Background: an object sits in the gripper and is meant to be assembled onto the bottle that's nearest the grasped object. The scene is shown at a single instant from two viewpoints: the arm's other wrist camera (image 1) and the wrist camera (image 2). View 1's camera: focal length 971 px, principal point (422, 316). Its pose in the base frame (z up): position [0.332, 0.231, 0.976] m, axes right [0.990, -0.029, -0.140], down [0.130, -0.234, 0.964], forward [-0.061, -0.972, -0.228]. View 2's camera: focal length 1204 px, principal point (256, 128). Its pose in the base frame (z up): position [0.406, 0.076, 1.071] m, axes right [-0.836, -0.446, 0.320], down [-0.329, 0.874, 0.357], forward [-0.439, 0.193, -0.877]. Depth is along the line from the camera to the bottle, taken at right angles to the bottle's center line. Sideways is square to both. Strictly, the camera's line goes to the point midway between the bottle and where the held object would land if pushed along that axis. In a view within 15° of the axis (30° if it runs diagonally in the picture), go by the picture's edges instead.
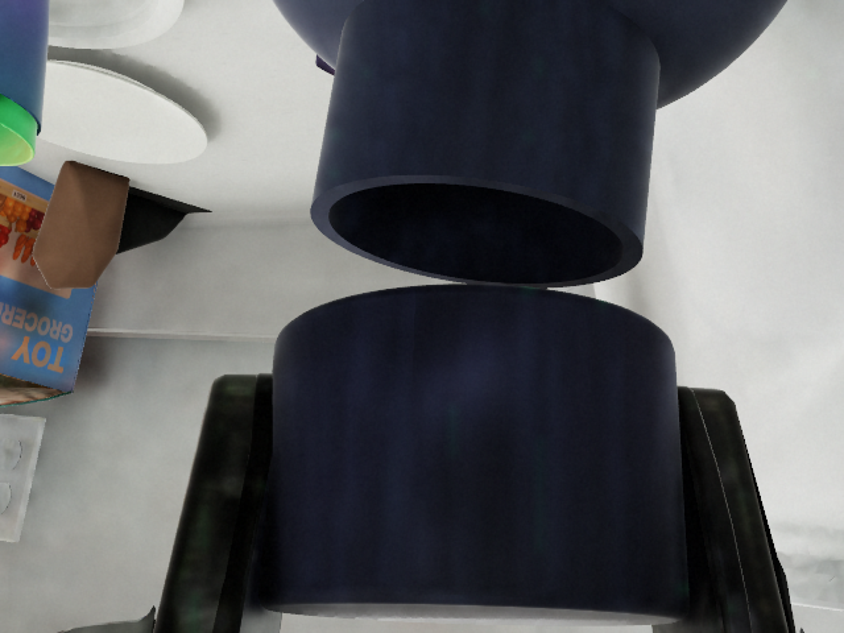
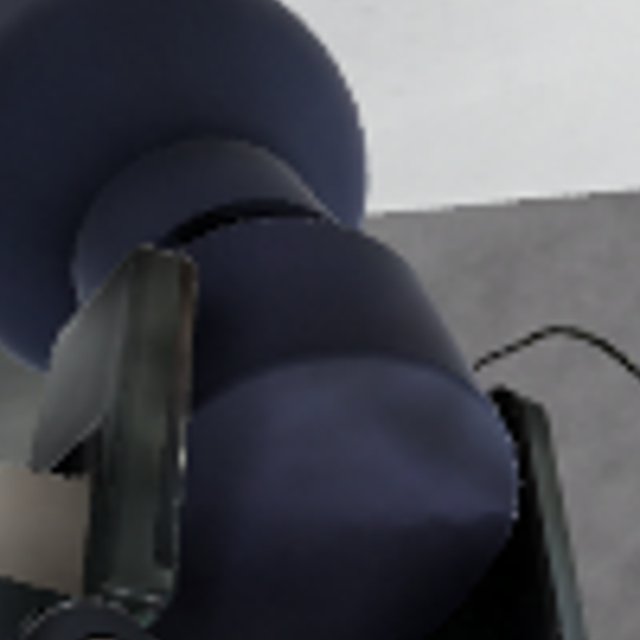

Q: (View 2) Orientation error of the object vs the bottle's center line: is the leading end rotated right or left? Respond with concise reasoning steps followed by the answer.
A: Leading end at (269, 369)
20 mm back along its center line: (304, 480)
If it were straight, that would be at (331, 470)
The difference has a component of 28.8 px left
At about 9.55 px/mm, that's 28.8 / 9.55 = 3.0 mm
Its rear end leans asin(3.0 / 20) = 9° that way, so its leading end points right
=> Right
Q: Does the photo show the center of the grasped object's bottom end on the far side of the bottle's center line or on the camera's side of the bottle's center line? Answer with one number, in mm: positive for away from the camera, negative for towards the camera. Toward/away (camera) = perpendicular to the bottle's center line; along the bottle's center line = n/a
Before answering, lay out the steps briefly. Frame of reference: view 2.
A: View 2: leading end at (269, 369), bottle at (243, 327)
View 1: leading end at (472, 351), bottle at (474, 240)
Let g be the gap along the axis, d the offset away from view 2's camera, and s the offset to the right in view 2
s ≈ 0.0 mm
In view 2 it looks 5.8 mm out along the axis: 0.59 g + 0.81 d = 5.8
In view 1 it looks 12.0 mm out along the axis: 0.95 g - 0.17 d + 0.26 s = 12.0
Solving: g = 12.3 mm, d = -1.8 mm
=> -1.8
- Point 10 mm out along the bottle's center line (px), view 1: (462, 327)
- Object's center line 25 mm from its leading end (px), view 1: (469, 591)
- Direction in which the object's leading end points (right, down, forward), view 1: [0.03, -0.94, 0.33]
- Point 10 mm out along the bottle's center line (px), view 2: (269, 369)
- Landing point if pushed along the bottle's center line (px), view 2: (237, 318)
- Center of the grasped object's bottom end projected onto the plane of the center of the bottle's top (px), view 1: (486, 244)
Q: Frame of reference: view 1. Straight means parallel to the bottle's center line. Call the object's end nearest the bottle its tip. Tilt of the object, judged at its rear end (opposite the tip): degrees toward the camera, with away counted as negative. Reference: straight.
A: 6°
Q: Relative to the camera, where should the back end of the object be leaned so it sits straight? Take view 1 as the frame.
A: Away from the camera
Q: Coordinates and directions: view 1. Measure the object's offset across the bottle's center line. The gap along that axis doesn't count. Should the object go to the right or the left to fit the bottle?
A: It should go to the left.
